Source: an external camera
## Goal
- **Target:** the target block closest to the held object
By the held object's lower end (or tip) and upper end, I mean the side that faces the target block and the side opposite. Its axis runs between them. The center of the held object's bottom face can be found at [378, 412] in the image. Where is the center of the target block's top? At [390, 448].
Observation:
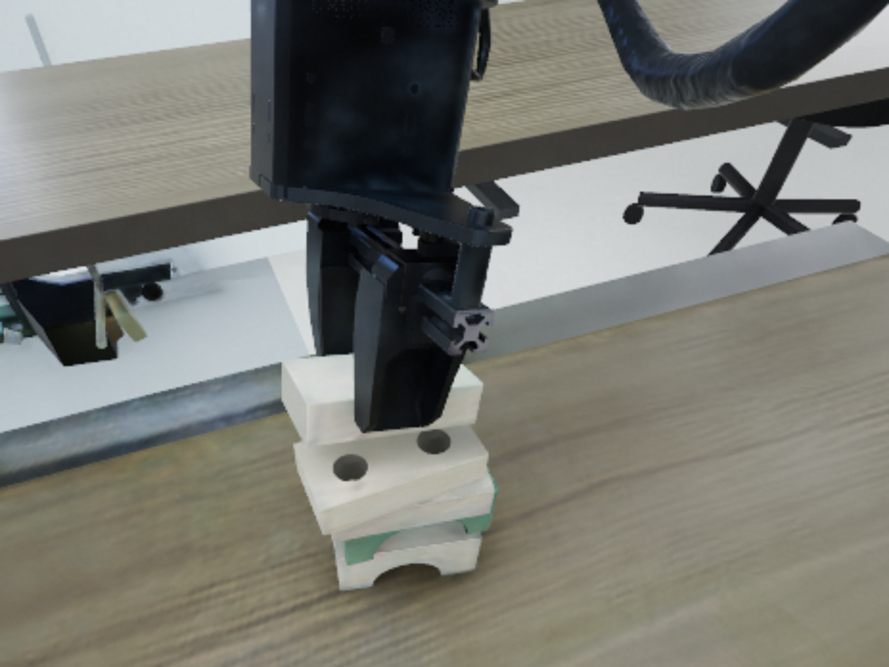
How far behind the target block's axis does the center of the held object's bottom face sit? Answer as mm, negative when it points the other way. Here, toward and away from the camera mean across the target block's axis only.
8

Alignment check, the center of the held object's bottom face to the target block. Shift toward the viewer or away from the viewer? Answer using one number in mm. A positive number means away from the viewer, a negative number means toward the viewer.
-8

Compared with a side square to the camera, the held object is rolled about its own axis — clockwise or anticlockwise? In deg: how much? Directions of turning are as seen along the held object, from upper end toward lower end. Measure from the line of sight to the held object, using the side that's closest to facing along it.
Anticlockwise, 25.3 degrees

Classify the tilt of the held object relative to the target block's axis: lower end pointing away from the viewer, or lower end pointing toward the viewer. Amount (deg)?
Toward, 16.5 degrees

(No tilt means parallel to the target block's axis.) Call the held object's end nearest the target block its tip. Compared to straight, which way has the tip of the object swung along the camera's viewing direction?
Toward the camera

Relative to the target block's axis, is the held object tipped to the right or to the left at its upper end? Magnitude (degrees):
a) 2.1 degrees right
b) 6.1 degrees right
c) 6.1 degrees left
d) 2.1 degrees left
b

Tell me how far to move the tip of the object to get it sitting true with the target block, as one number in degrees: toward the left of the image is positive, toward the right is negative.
-6.1°

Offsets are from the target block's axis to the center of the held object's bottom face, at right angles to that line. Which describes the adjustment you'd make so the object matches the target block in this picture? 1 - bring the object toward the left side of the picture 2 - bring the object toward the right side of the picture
2

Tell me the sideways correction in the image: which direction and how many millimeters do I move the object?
Right, 4 mm

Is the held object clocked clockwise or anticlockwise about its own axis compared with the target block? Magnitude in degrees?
Clockwise, 0.4 degrees
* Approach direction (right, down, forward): [0.03, 0.65, 0.76]
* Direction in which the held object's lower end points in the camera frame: [-0.08, 0.84, 0.54]
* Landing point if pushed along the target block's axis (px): [378, 431]
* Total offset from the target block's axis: 9 mm
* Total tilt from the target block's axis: 17.6 degrees
